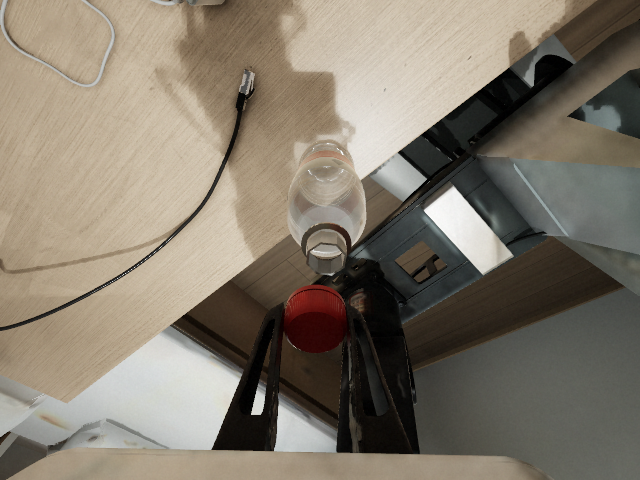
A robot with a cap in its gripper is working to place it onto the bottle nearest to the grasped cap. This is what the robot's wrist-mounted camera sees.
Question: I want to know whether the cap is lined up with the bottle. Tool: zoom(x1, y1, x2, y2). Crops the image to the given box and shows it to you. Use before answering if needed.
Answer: zoom(240, 190, 400, 350)
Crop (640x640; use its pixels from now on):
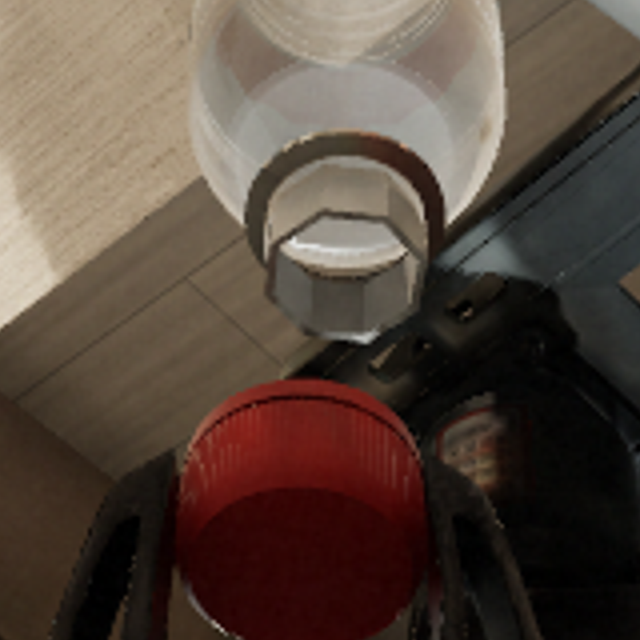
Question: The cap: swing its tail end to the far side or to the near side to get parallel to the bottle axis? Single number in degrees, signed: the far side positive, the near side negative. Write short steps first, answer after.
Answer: Leading end at [303, 475]
10 mm back along its center line: [301, 530]
If it were straight, that would be at [300, 534]
The difference has a component of 4.4 px to the near side
At about 5.72 px/mm, that's 4.4 / 5.72 = 0.8 mm
Its tail end leans asin(0.8 / 10) = 5° that way, so its leading end points to the far side
=> +5
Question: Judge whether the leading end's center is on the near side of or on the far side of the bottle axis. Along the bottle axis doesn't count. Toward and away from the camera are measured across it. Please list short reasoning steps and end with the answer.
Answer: Leading end at [303, 475], bottle at [345, 278]
Gap along the axis ≈ 33.6 mm
Pushed straight on, it lands at [310, 317]
Its miss has a component of 40.1 px to the far side
Scale that way ≈ 5.25 px/mm
Offset = 40.1 / 5.25 = 7.6 mm
=> Far side
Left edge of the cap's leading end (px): [184, 472]
